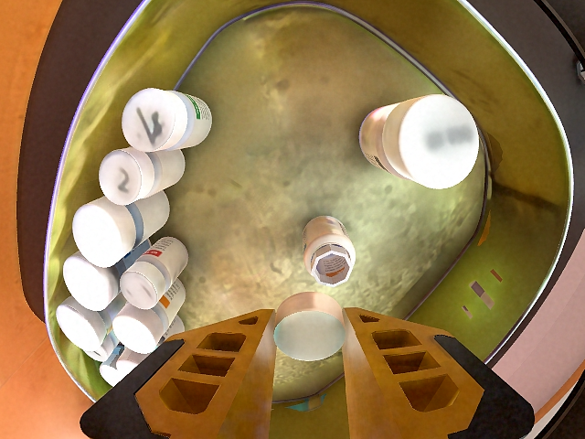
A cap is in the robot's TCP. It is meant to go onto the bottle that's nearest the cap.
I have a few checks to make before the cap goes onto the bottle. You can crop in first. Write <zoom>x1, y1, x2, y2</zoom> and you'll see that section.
<zoom>220, 210, 390, 380</zoom>
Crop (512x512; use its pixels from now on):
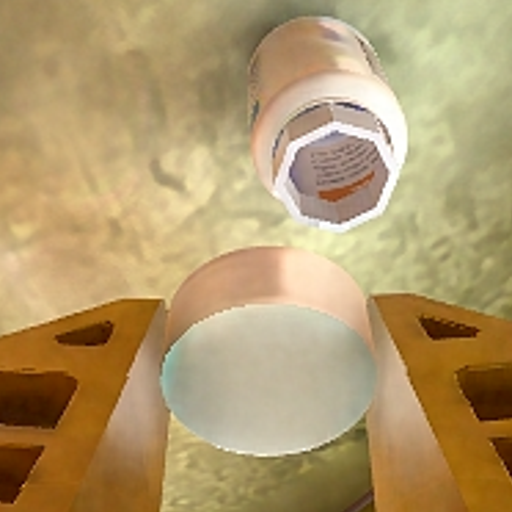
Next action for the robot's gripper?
Move the cap 1.19 cm right and 0.19 cm closer to the camera. Then slide it straight on.
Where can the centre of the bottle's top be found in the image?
(338,179)
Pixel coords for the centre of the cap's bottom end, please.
(268,324)
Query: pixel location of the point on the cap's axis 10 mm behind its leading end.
(269,382)
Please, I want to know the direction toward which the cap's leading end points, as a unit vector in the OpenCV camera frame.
[0.04, -0.34, 0.94]
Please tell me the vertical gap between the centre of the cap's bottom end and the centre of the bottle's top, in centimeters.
2.95 cm
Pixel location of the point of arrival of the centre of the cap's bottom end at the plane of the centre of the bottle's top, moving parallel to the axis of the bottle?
(261,202)
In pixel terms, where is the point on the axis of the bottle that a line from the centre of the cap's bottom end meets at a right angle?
(366,297)
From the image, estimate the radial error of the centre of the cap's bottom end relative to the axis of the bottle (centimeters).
1.21 cm
